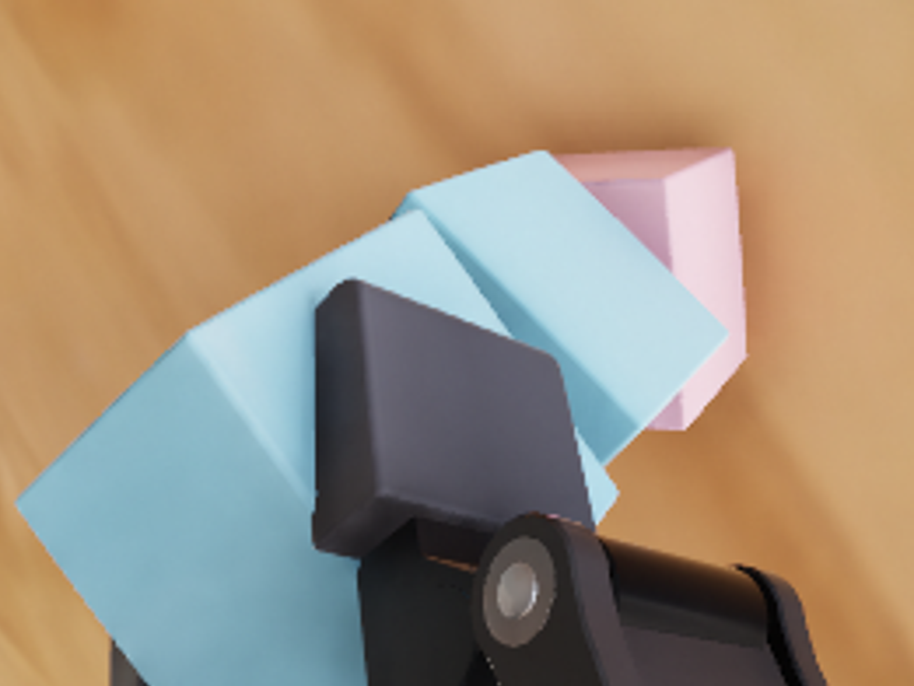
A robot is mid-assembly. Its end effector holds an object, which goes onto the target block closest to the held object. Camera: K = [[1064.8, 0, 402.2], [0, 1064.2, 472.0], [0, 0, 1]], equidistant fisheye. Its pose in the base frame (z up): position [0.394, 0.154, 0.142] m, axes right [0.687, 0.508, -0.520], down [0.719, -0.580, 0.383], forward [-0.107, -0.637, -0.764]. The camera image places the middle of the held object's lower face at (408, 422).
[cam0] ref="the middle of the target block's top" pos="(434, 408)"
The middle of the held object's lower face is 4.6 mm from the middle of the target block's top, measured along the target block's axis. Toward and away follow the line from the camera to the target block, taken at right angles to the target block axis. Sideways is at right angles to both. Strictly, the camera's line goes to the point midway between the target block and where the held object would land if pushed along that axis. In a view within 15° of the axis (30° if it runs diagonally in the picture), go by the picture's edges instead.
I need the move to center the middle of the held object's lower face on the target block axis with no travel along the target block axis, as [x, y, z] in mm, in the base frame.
[0.3, -0.1, 0.0]

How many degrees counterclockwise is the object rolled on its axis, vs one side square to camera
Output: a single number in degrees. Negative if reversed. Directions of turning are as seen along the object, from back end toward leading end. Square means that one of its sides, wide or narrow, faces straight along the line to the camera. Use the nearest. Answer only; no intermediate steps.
-6

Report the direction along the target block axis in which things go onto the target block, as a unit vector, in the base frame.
[0.00, 0.00, -1.00]

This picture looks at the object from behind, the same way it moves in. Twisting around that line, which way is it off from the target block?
Clockwise.

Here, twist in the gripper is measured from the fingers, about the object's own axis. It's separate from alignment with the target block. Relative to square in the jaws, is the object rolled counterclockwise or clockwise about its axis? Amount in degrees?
8° clockwise

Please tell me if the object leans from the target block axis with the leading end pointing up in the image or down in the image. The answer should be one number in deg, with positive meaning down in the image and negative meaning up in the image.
-4

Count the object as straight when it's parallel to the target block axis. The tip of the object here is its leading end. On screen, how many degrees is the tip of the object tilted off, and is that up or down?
4°, up

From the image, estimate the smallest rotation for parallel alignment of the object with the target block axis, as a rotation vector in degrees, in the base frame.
[-3, -4, 0]

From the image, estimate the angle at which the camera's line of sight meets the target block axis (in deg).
37

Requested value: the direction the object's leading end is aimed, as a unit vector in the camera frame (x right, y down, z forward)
[0.50, -0.45, 0.74]

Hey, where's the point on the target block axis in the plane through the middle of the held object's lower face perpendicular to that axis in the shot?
(410, 425)

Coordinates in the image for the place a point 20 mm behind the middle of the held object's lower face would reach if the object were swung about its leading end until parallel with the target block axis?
(277, 510)

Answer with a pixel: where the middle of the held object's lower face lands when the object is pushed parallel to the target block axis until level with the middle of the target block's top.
(433, 405)
